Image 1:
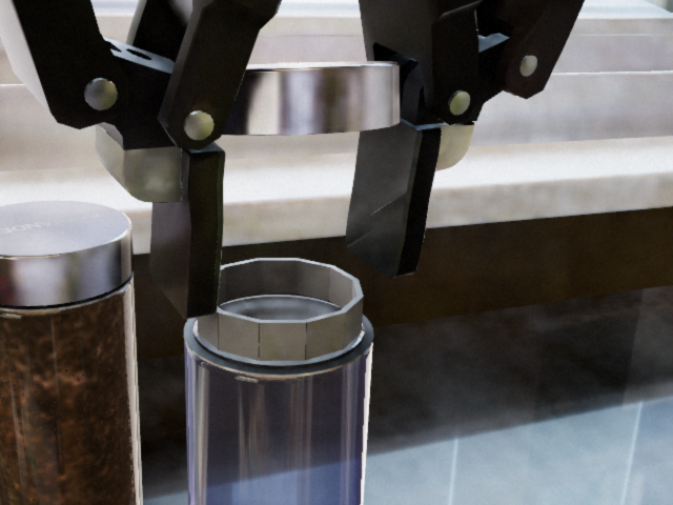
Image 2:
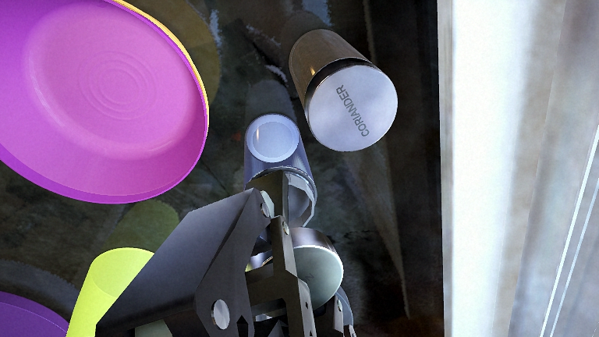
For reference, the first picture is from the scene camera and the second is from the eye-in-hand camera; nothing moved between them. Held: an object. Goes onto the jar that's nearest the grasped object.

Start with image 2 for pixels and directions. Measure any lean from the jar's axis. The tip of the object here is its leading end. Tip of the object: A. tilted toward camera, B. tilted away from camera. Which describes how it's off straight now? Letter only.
B
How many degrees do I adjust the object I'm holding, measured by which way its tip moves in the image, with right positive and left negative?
8°
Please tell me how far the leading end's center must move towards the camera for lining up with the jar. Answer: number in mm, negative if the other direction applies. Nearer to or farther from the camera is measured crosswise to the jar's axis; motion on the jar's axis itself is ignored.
+3.1
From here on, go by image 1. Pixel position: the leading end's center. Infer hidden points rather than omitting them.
[297, 125]
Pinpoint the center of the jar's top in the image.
[280, 287]
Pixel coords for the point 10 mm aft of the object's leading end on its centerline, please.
[295, 77]
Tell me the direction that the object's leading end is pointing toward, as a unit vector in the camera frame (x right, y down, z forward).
[0.03, 0.97, 0.22]
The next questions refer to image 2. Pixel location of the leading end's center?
[290, 264]
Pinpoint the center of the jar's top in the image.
[281, 210]
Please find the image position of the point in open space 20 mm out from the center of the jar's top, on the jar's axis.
[285, 235]
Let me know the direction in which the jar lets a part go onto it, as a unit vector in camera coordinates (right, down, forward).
[-0.13, -0.53, 0.84]
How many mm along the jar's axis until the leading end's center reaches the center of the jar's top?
36.8 mm
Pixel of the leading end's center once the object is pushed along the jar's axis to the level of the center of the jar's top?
[283, 214]
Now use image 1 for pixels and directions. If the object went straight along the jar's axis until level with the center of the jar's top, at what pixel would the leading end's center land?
[293, 285]
